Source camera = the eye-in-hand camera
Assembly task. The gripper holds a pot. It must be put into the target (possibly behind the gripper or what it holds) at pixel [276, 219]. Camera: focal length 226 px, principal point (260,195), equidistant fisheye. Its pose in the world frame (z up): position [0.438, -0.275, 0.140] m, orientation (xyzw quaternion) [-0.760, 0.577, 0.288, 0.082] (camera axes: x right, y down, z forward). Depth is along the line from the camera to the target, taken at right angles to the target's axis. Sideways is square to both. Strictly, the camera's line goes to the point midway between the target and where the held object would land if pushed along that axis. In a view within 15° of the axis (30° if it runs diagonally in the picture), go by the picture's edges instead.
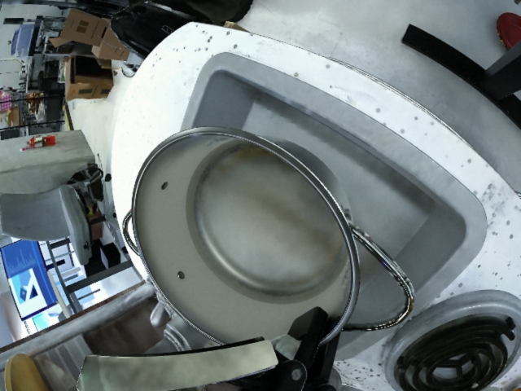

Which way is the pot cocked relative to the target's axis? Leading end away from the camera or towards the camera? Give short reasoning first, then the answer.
Leading end at (266,222)
50 mm back along its center line: (227,258)
If it were straight, that would be at (216,251)
The difference has a component of 5.2 px towards the camera
At about 1.22 px/mm, that's 5.2 / 1.22 = 4.3 mm
Its back end leans asin(4.3 / 50) = 5° that way, so its leading end points away from the camera
=> away

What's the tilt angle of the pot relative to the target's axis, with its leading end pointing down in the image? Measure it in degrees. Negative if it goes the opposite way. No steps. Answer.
-7

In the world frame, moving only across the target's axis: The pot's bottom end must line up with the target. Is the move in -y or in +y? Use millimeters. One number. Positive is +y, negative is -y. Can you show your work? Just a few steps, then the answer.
Move down in the image ≈ 1.6 mm, along [-0.65, -0.76, 0.00]
Move away from the camera ≈ -0.8 mm, along [-0.76, 0.65, 0.00]
y: 1.6 × -0.76 + -0.8 × 0.65 = -1.7 mm
=> -1.7

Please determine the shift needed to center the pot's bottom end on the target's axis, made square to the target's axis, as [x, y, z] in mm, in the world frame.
[-0.5, -1.8, 0.0]

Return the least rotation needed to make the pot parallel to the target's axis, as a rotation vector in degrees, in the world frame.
[-8, 1, 0]

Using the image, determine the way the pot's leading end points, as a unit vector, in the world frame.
[0.01, 0.14, -0.99]
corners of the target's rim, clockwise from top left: (213,64), (475,228), (330,355), (167,208)
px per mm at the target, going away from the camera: 1.1
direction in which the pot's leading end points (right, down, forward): [0.41, -0.26, 0.87]
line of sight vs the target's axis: 34°
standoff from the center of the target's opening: 12.3 mm
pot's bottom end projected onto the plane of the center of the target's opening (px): (274,217)
